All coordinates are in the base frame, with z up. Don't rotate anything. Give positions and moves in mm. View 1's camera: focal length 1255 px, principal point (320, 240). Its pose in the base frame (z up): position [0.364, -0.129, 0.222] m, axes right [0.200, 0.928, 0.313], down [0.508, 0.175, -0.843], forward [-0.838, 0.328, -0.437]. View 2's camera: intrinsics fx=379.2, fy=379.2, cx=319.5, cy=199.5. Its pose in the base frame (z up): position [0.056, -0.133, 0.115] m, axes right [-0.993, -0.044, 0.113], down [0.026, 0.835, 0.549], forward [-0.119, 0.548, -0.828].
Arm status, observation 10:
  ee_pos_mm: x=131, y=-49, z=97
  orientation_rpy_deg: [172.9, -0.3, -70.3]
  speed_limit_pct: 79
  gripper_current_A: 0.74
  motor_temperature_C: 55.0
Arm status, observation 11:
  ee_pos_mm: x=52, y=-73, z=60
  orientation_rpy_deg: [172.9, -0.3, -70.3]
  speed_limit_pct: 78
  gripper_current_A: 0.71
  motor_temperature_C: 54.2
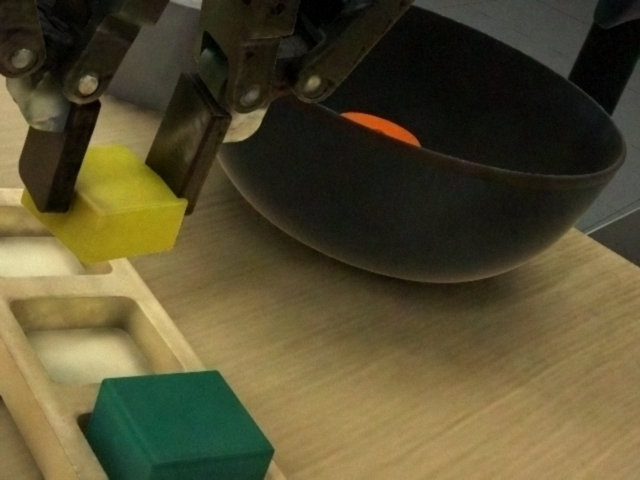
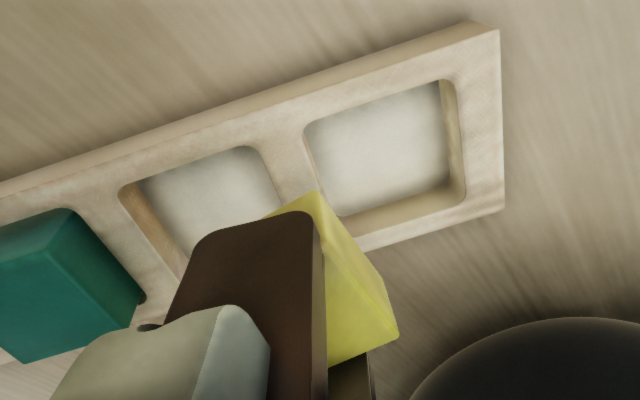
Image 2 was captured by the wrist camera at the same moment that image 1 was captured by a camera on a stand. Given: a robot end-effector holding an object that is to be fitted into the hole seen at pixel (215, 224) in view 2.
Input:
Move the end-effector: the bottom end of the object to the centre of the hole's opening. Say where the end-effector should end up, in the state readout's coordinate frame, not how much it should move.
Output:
x=72, y=-68, z=36

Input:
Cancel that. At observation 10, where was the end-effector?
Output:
x=131, y=-49, z=97

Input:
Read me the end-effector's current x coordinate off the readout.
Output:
52
